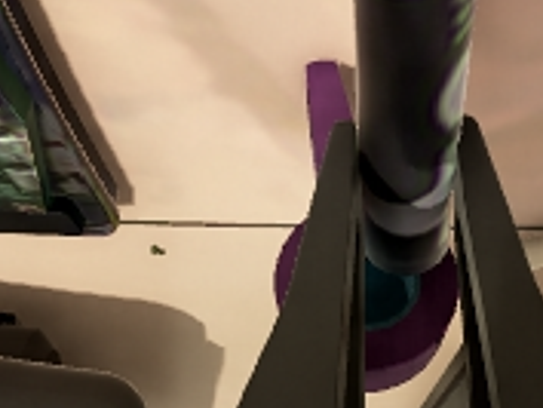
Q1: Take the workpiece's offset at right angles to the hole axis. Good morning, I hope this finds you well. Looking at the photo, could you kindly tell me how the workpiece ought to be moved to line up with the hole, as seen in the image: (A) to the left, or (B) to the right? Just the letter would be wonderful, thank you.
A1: A
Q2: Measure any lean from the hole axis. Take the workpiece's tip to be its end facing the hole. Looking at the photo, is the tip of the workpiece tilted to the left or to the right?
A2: To the right.
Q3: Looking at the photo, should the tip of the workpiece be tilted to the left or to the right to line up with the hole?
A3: To the left.
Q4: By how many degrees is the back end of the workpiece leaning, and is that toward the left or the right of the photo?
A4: 4°, toward the left.
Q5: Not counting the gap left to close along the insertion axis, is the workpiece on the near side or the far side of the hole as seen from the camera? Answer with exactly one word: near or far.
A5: far
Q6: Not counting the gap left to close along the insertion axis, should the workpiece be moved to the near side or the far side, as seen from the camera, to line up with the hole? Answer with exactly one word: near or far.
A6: near
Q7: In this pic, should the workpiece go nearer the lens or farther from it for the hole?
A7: Nearer
